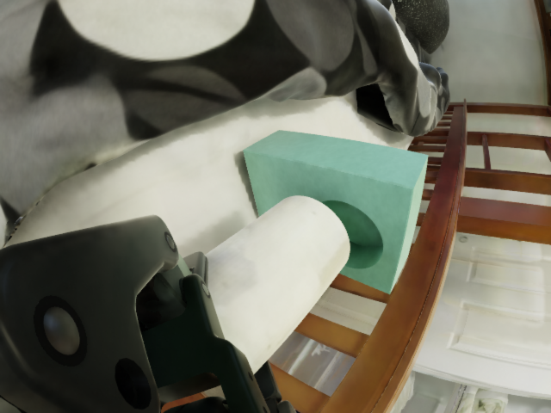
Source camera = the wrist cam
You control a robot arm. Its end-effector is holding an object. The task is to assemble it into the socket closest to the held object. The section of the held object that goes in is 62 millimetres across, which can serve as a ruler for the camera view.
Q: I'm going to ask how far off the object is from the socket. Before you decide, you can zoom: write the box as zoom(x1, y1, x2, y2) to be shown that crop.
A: zoom(160, 100, 440, 380)
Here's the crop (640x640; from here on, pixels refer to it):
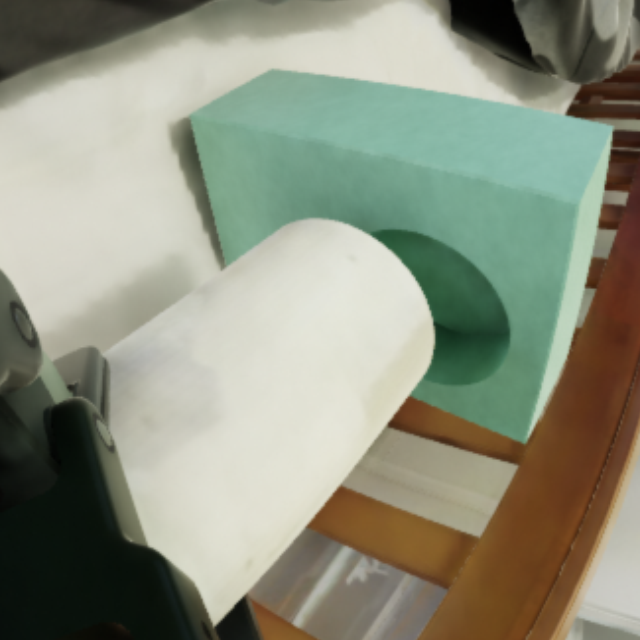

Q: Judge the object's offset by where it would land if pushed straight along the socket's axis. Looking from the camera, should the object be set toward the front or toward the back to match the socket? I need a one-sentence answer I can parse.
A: It should be set toward the back.

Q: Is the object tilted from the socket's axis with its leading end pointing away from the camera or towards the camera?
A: away

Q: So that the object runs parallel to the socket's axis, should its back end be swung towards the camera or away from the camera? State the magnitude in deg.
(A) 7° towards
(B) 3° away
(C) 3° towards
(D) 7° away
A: D

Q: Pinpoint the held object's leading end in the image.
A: (340, 313)

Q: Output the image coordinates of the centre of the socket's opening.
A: (420, 313)

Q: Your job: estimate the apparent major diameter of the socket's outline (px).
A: 192

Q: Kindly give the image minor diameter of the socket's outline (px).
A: 128

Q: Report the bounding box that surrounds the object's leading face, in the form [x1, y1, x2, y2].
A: [260, 217, 435, 395]

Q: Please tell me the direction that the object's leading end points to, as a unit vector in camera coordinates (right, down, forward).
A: [0.61, -0.43, 0.66]

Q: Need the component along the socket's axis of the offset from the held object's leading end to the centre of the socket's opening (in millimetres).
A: 21.1

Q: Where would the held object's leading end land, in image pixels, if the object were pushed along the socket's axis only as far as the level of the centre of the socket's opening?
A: (377, 273)
